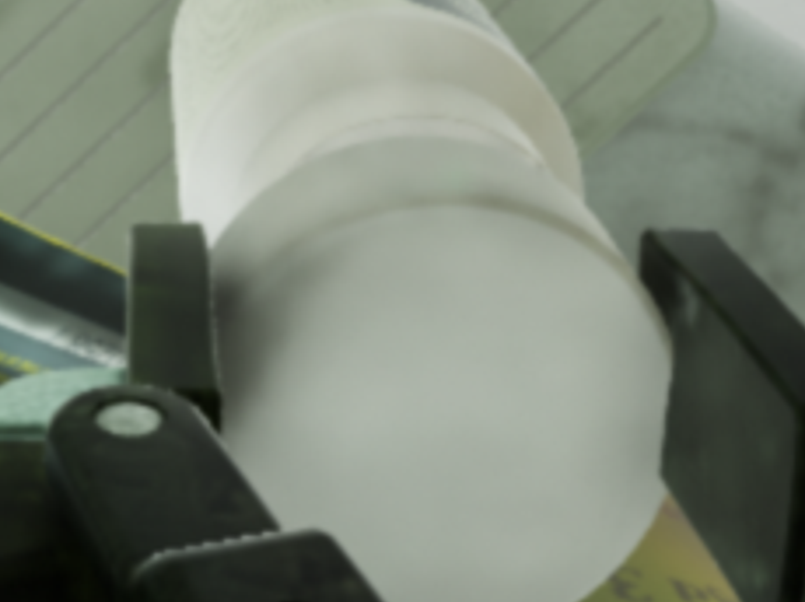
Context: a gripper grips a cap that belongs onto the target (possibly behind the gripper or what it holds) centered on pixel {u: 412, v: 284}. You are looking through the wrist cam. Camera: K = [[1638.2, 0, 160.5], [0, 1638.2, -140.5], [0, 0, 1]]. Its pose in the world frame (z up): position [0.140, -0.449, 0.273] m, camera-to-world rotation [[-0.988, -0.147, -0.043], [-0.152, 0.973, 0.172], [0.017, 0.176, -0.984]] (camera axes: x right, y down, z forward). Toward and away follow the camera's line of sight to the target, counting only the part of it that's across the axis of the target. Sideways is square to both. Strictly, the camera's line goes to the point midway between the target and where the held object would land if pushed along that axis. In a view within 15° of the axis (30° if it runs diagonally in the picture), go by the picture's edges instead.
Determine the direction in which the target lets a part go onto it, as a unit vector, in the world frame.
[0.00, 0.00, -1.00]
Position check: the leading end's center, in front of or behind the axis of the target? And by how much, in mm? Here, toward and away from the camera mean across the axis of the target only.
In front, 3 mm
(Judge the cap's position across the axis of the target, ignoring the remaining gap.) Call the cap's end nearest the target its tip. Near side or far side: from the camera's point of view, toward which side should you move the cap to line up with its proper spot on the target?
Far side
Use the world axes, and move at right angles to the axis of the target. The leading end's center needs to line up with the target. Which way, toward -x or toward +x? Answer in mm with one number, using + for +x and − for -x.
-4
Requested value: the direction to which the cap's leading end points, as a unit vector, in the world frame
[0.01, -0.01, -1.00]
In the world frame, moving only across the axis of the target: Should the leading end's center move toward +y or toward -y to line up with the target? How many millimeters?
+y, 2 mm
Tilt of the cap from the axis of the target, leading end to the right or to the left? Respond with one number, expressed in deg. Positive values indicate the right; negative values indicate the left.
0
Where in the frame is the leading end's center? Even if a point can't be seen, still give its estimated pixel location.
[407, 351]
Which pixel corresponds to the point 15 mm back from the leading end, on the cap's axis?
[435, 429]
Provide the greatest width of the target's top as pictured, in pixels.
358 px
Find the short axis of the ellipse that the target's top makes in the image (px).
329 px
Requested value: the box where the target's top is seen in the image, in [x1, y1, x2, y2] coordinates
[235, 117, 588, 446]
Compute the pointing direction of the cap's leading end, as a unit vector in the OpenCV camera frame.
[-0.03, -0.19, 0.98]
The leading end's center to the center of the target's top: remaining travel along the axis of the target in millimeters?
21 mm
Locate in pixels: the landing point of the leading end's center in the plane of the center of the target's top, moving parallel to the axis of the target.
[377, 266]
